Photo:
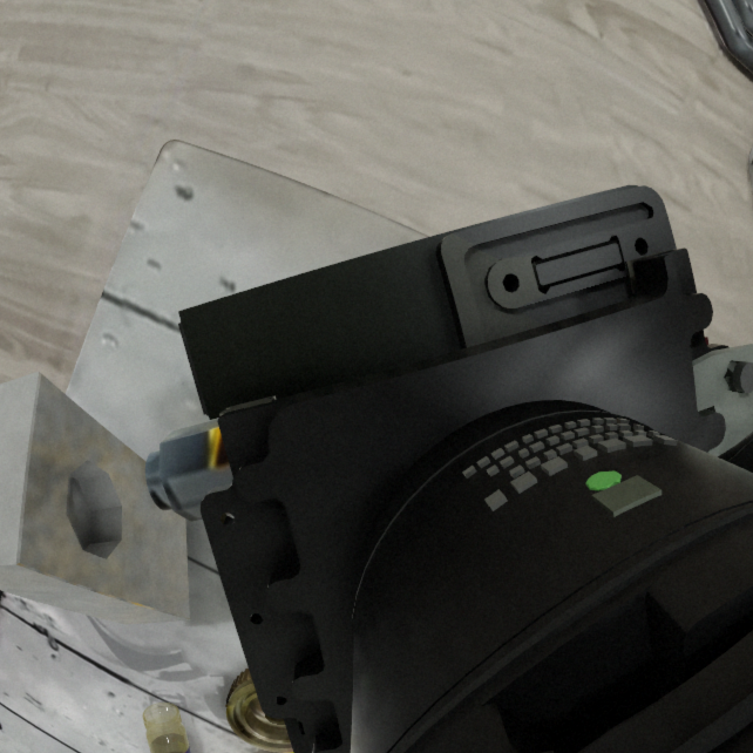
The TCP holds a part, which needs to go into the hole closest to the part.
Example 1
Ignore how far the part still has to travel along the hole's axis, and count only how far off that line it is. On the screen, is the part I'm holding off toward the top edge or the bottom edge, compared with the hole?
top
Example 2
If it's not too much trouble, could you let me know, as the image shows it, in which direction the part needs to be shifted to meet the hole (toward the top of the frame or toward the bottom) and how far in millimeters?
Toward the bottom of the frame, 5.6 mm
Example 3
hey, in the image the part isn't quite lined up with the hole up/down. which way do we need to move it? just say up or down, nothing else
down
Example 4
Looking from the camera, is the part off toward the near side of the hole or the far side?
Far side
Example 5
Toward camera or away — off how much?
20.0 mm away from the camera.
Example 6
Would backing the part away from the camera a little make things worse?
Yes
